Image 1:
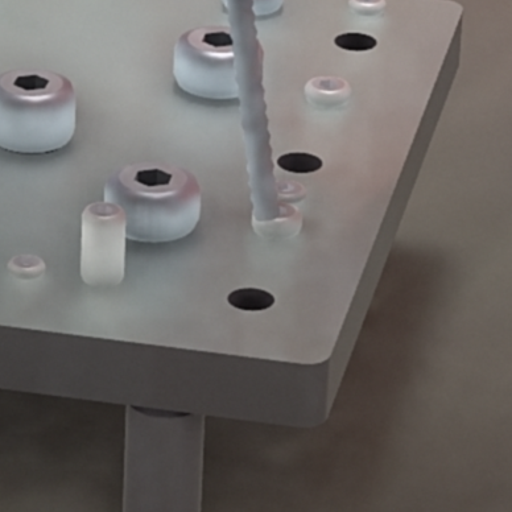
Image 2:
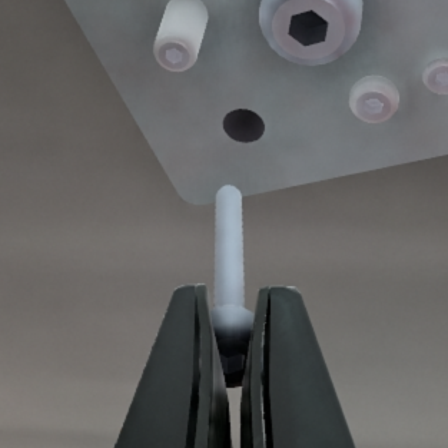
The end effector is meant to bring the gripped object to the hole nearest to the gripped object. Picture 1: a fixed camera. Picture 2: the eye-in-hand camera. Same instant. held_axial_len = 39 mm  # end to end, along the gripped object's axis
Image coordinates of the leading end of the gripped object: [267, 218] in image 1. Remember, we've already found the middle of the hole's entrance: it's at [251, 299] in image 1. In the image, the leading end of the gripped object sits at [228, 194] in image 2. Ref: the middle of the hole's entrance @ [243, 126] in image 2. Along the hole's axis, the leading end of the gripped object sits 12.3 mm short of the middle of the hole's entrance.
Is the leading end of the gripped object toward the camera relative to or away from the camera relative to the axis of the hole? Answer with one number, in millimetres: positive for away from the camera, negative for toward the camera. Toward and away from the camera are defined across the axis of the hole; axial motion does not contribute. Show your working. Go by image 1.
Image 1: leading end at [267, 218], hole at [251, 299]
Image 2: leading end at [228, 194], hole at [243, 126]
Let g be the gap along the axis, d the offset away from image 1's camera, and s the offset to the right in image 1
s ≈ 1.5 mm
In image 1 it looks 10.1 mm out along the axis: 0.88 g + 0.48 d = 10.1
In image 2 it looks 9.3 mm out along the axis: 0.63 g - 0.52 d + 0.58 s = 9.3
Solving: g = 12.2 mm, d = -1.4 mm
Final answer: -1.4
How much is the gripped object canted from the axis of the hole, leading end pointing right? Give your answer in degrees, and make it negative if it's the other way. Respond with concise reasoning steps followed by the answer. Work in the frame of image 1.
Leading end at [267, 218]
20 mm back along its center line: [247, 61]
If it were straight, that would be at [274, 74]
The difference has a component of 27.5 px left
At about 8.1 px/mm, that's 27.5 / 8.1 = 3.4 mm
Its tail end leans asin(3.4 / 20) = 10° that way, so its leading end points right
Final answer: +10
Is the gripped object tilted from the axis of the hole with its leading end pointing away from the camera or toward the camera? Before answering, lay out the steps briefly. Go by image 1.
If it were straight, the gripped object would be seen about 63° from end-on
It's seen about 79° from end-on
Its tail end leans 79 - 63 = 16° away from the camera, so its leading end points toward the camera
Final answer: Toward
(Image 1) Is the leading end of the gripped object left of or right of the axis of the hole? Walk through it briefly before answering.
Leading end at [267, 218], hole at [251, 299]
Gap along the axis ≈ 12.3 mm
Pushed straight in, it lands at [262, 305]
Its miss has a component of 12.1 px right
Scale that way ≈ 7.92 px/mm
Offset = 12.1 / 7.92 = 1.5 mm
Final answer: Right
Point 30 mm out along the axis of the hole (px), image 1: [261, 85]
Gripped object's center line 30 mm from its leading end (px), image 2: [229, 312]
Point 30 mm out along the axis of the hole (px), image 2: [209, 280]
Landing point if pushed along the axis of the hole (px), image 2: [241, 137]
